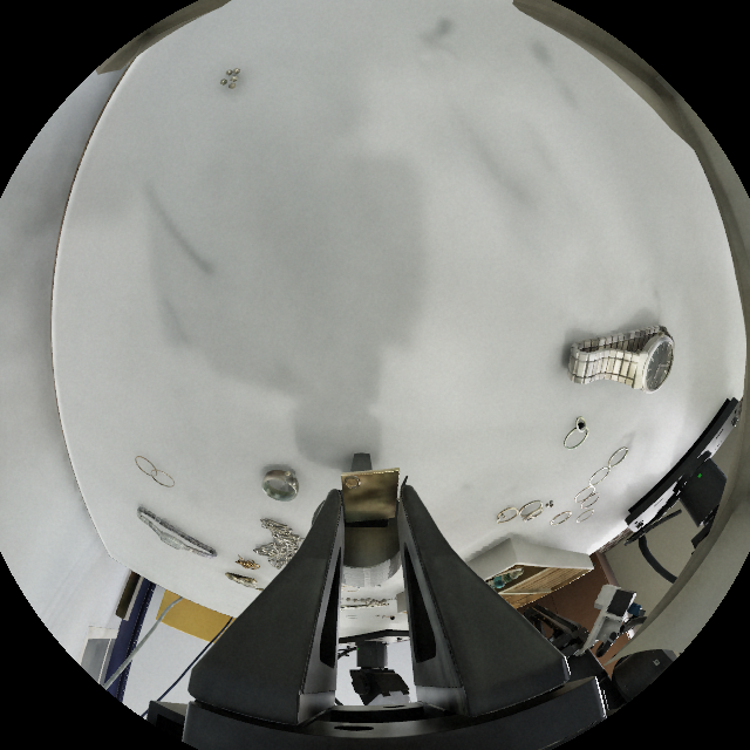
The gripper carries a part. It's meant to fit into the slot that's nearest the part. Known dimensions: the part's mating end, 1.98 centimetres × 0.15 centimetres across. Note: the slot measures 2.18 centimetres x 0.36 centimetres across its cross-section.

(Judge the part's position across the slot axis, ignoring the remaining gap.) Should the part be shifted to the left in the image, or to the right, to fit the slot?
It should be shifted to the left.

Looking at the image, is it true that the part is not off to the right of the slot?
No

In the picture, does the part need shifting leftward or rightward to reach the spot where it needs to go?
It needs shifting leftward.

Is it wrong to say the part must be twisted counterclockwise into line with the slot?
Yes

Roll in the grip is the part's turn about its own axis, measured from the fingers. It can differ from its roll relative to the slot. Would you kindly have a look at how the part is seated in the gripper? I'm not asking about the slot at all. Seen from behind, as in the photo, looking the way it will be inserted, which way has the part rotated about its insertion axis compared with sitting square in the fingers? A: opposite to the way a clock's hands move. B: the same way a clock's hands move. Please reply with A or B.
A

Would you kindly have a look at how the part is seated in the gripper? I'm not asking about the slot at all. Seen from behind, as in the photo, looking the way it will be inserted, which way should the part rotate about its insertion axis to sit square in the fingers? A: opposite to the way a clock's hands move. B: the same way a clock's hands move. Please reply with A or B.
B

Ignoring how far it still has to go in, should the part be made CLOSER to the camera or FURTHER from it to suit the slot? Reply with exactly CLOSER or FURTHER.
CLOSER

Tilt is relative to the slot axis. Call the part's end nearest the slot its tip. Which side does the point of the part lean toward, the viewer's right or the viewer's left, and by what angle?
The viewer's right, 3°
